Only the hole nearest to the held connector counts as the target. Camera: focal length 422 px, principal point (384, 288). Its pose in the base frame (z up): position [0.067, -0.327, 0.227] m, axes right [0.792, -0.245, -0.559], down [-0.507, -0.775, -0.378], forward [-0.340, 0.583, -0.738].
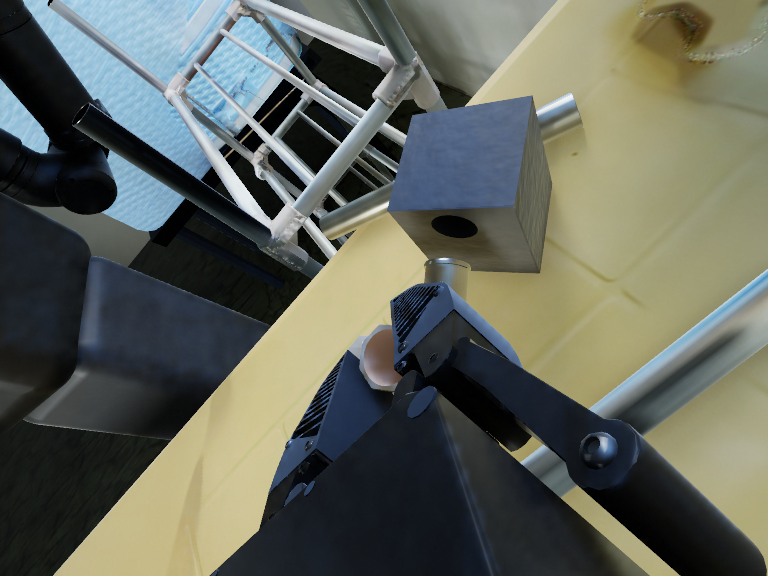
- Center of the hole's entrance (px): (454, 227)
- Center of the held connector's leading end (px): (447, 259)
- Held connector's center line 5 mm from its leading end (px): (447, 269)
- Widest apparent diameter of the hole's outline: 47 px
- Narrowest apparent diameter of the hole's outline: 22 px
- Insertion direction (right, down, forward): [0.24, -0.93, 0.30]
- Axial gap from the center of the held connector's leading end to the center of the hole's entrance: 18.6 mm
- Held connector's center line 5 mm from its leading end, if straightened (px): (445, 269)
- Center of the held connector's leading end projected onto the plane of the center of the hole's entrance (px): (454, 226)
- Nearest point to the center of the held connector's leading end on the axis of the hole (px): (447, 260)
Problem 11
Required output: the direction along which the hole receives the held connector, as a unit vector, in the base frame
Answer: [0.56, 0.83, 0.00]
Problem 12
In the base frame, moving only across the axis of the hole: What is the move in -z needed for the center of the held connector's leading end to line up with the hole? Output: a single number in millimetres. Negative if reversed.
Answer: +0.4
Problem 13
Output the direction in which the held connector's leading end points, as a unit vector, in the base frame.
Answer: [0.51, 0.85, 0.15]
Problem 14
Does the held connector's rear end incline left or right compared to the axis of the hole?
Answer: Right
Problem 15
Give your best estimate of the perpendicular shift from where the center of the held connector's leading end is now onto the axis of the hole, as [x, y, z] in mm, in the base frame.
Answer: [-0.5, 0.3, -0.4]
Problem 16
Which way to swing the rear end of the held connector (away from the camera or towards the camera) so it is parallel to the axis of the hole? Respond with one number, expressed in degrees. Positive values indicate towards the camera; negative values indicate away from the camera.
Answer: +6
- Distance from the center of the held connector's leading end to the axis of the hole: 0.7 mm
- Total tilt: 9 degrees
